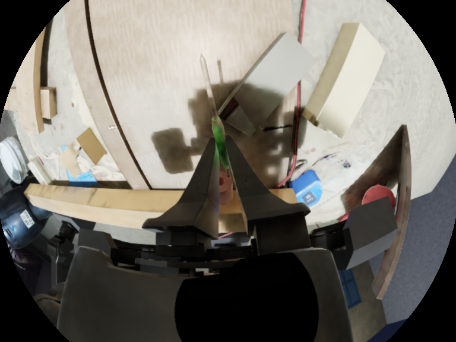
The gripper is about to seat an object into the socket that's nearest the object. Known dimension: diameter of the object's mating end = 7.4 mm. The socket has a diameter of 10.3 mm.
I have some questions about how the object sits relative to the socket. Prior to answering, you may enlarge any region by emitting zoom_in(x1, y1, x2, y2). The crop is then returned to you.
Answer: zoom_in(170, 130, 270, 230)
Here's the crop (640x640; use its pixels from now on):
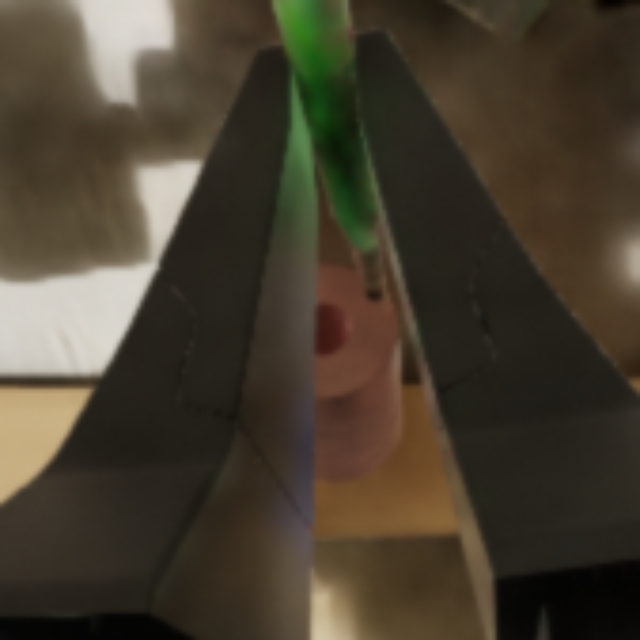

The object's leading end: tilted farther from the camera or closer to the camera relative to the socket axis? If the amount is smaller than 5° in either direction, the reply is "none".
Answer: none

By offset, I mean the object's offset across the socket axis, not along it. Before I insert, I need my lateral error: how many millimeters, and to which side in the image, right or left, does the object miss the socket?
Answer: 9.6 mm, right

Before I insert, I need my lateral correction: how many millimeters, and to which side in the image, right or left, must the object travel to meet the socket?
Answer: 9.6 mm, left

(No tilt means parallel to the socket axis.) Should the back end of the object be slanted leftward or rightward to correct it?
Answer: It should be slanted rightward.

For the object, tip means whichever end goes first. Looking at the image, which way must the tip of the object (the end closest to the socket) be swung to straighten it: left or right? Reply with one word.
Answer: left

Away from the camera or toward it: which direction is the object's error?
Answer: Toward the camera.

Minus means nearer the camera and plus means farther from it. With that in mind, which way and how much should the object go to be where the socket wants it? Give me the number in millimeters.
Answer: +4.2 mm

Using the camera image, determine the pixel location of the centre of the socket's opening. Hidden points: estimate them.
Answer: [320, 329]

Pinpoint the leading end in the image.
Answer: [375, 293]

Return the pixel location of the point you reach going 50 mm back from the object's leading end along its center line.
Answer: [324, 64]

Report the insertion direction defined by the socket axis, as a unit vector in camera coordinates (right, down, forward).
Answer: [0.05, 0.54, 0.84]

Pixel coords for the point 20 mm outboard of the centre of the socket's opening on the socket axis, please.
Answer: [309, 264]

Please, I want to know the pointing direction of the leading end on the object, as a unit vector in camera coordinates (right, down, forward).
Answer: [0.12, 0.55, 0.83]

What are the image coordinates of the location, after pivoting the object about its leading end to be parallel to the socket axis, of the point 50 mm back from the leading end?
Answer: [357, 65]

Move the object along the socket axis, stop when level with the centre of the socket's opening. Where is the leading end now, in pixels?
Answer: [379, 343]
